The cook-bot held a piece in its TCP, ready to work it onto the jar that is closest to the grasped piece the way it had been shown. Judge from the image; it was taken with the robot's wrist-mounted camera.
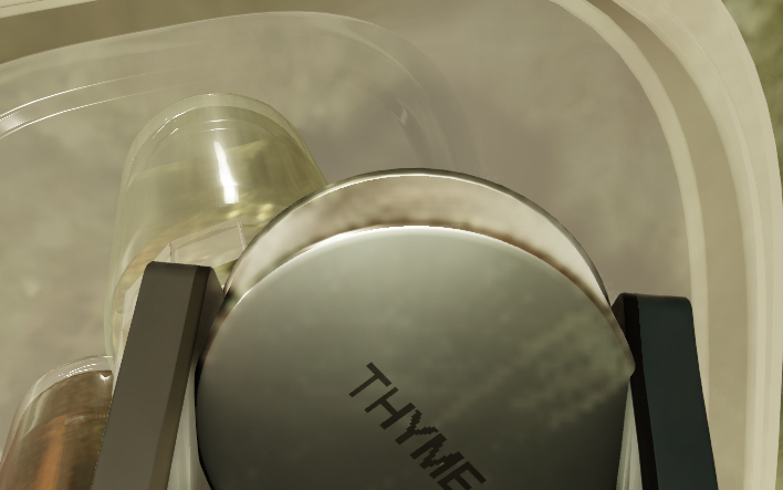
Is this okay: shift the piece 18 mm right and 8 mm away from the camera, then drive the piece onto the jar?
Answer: No. That move goes the wrong way. Swing the piece's tail end 14° right and 5° away from the camera, pivoting on its leading end. Shift the piece 18 mm left and 8 mm away from the camera. Then slide it straight on.
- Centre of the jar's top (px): (258, 373)
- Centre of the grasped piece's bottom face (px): (413, 358)
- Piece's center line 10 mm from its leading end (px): (414, 407)
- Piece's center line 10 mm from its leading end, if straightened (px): (439, 407)
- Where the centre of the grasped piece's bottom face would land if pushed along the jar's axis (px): (372, 280)
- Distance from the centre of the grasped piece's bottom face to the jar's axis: 20 mm
